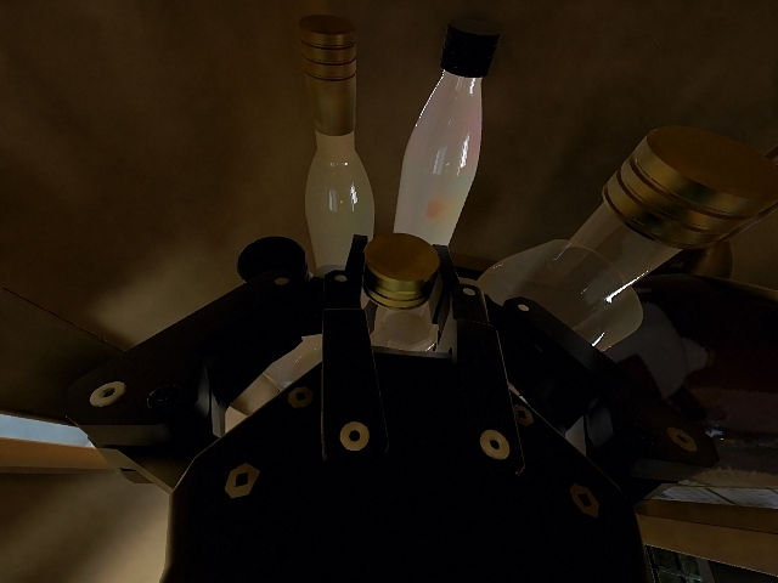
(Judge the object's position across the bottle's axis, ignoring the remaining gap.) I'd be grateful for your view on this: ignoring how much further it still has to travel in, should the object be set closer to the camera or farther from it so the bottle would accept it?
closer

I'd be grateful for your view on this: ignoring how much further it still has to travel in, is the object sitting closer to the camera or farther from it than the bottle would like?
farther

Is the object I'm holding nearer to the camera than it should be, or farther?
It's farther than it should be.

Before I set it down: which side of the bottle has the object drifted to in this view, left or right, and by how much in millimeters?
Left, 9.8 millimeters

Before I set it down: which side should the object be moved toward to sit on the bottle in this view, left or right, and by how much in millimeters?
Right, 9.8 millimeters

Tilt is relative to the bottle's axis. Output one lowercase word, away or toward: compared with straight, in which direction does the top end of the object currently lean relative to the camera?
away

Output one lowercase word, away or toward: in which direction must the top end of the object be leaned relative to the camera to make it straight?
toward

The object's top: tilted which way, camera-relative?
Away from the camera.
